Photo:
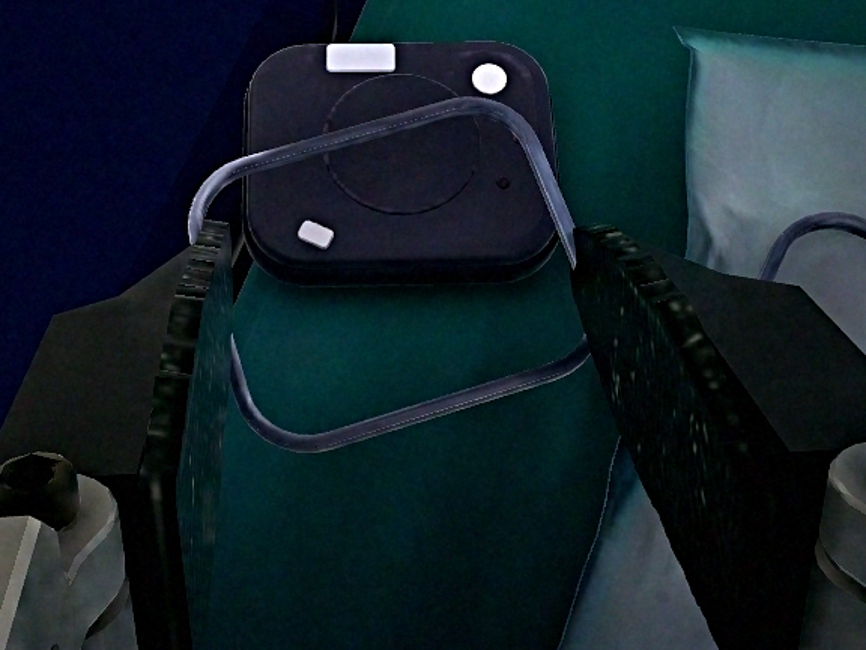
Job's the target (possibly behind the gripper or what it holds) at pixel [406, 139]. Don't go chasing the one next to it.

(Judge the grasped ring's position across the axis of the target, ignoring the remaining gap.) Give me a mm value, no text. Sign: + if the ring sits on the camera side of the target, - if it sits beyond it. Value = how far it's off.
21.5
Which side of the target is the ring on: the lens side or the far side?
the lens side
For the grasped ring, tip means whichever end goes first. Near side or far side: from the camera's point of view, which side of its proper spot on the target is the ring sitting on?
Near side
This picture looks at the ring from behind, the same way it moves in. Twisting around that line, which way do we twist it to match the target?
Clockwise.
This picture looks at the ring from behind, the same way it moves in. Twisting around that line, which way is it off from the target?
Counterclockwise.
